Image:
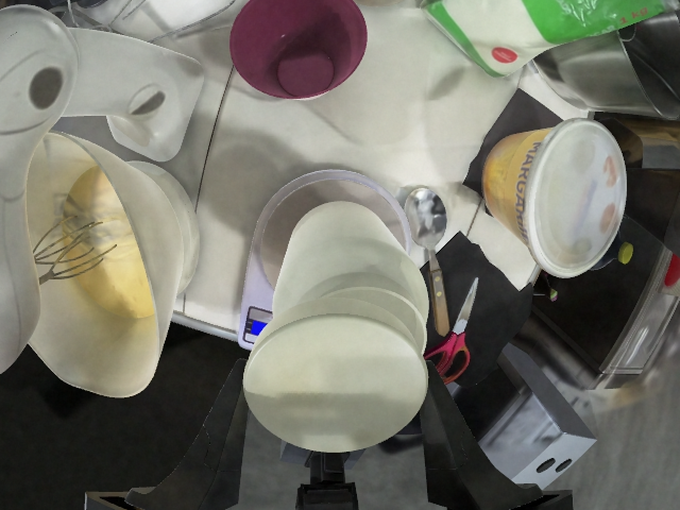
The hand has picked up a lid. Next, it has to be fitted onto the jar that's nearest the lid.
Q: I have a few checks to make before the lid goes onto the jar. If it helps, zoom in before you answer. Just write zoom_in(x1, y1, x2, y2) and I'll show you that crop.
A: zoom_in(130, 160, 460, 490)
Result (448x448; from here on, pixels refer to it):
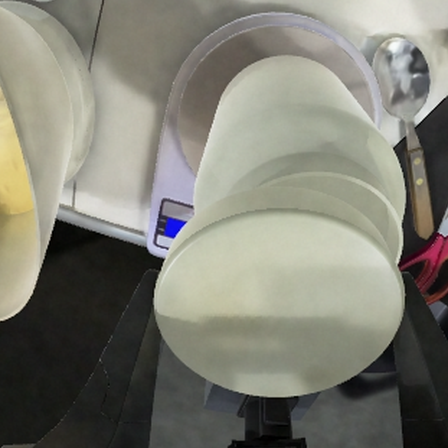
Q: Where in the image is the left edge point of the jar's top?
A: (214, 269)
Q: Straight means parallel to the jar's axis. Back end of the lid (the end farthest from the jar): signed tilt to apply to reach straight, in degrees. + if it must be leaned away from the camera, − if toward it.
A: 5°
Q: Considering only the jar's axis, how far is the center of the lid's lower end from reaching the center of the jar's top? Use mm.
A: 18.1 mm
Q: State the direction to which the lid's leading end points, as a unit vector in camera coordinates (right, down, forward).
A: [-0.04, -0.26, 0.96]
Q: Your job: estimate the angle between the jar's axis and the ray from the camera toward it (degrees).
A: 39
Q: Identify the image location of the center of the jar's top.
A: (310, 258)
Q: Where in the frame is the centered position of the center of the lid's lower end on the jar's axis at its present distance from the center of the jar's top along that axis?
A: (316, 291)
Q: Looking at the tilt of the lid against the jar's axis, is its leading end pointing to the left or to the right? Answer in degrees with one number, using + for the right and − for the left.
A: 1
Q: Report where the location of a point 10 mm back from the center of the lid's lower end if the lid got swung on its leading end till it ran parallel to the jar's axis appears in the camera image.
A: (280, 314)
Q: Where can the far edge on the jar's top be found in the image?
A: (317, 322)
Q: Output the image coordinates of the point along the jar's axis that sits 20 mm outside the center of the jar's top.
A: (317, 294)
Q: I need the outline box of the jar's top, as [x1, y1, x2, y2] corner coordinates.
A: [213, 171, 402, 322]
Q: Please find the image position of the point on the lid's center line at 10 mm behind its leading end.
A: (280, 312)
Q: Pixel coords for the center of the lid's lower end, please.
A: (279, 293)
